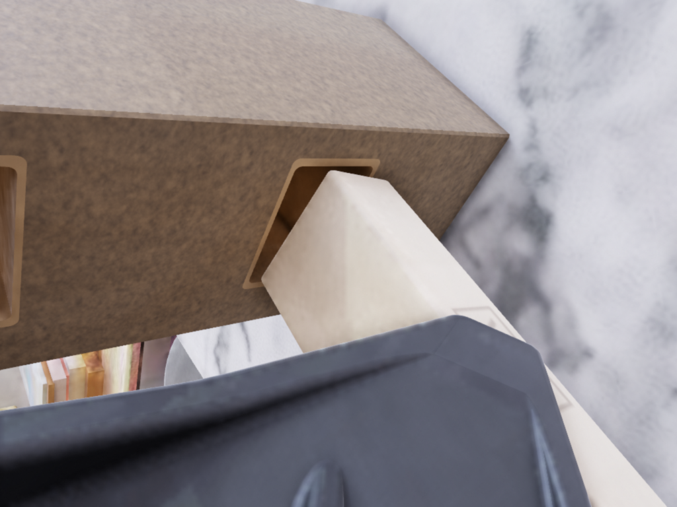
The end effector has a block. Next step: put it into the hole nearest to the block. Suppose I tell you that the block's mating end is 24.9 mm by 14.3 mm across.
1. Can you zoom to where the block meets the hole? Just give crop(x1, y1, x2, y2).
crop(190, 90, 490, 390)
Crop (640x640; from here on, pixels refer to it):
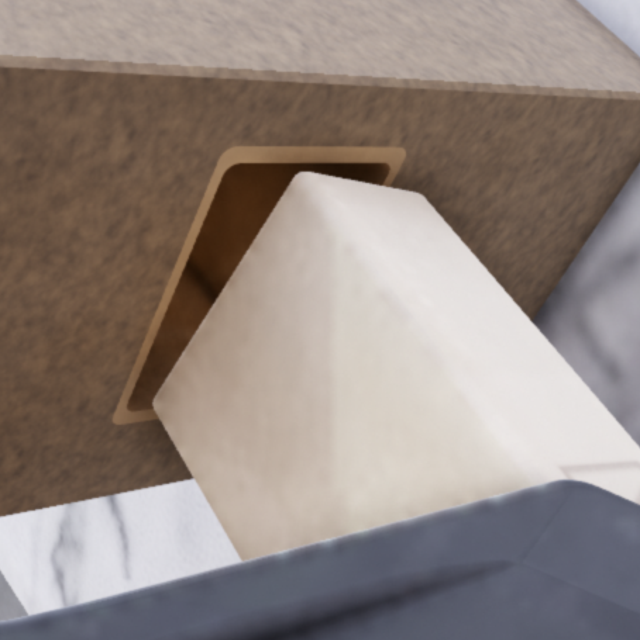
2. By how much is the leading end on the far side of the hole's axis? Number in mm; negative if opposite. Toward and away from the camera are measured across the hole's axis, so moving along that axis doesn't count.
-0.4
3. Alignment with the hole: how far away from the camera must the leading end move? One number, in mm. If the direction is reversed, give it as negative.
0.4
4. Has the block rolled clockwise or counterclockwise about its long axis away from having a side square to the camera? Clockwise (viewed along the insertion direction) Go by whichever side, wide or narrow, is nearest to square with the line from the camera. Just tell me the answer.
counterclockwise
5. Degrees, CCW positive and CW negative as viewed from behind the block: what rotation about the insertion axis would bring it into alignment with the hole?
10°
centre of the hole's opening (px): x=254, y=291
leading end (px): x=282, y=297
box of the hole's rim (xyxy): [123, 162, 394, 413]
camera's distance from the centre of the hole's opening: 9.7 cm
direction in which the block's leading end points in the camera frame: [-0.49, -0.69, 0.53]
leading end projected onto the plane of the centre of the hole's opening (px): x=269, y=278
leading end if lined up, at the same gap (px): x=267, y=310
